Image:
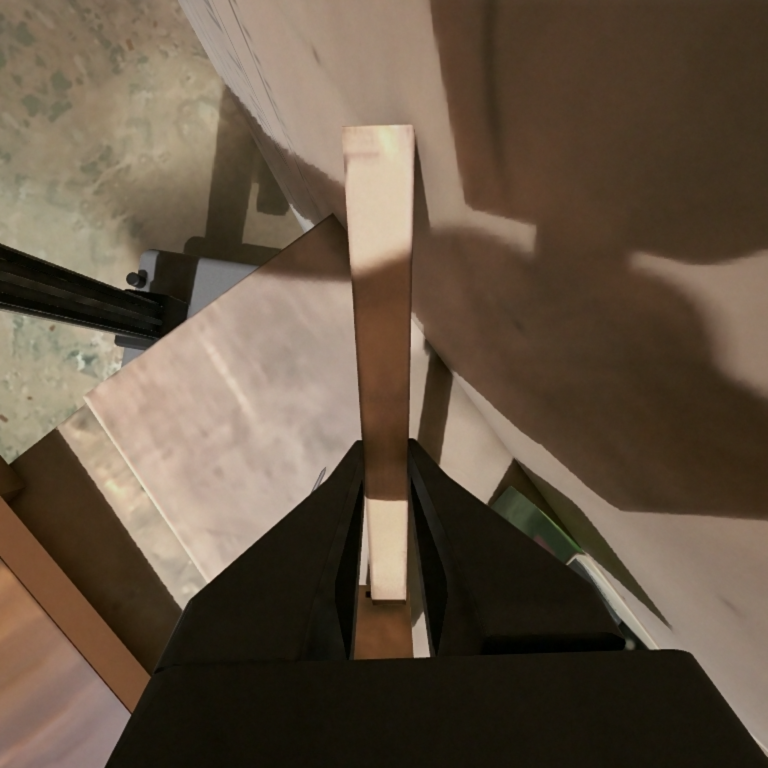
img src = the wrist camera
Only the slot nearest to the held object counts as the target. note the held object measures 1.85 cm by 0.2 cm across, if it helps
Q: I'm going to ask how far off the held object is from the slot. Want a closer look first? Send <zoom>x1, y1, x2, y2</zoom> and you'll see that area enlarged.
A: <zoom>290, 470, 470, 650</zoom>
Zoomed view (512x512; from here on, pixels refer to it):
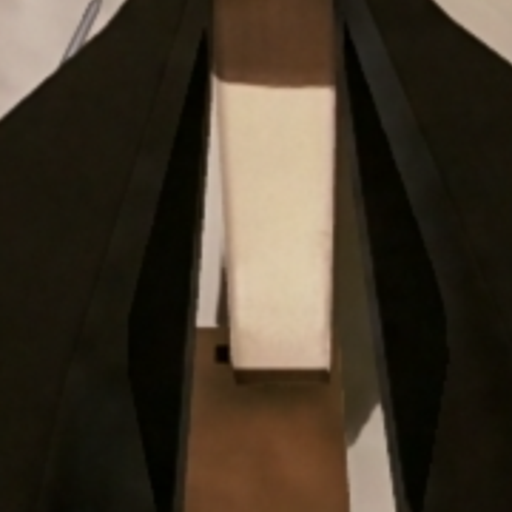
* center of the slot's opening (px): (263, 353)
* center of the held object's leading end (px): (281, 380)
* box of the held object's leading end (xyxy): [233, 373, 330, 386]
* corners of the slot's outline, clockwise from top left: (214, 345), (313, 344), (314, 362), (213, 363)
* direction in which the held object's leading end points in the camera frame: [0.02, 0.91, 0.42]
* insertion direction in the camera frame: [0.03, 0.97, 0.25]
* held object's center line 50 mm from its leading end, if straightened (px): (275, 161)
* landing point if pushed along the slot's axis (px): (282, 393)

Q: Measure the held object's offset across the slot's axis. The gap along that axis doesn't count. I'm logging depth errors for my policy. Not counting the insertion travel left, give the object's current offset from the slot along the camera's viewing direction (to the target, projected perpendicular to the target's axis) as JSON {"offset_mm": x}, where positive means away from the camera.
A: {"offset_mm": -8.2}

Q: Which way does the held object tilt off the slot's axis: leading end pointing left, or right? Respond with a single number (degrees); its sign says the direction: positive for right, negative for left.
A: 0

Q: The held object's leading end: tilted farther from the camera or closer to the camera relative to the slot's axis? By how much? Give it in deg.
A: farther, 10°

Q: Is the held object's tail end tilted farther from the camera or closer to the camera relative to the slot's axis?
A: closer
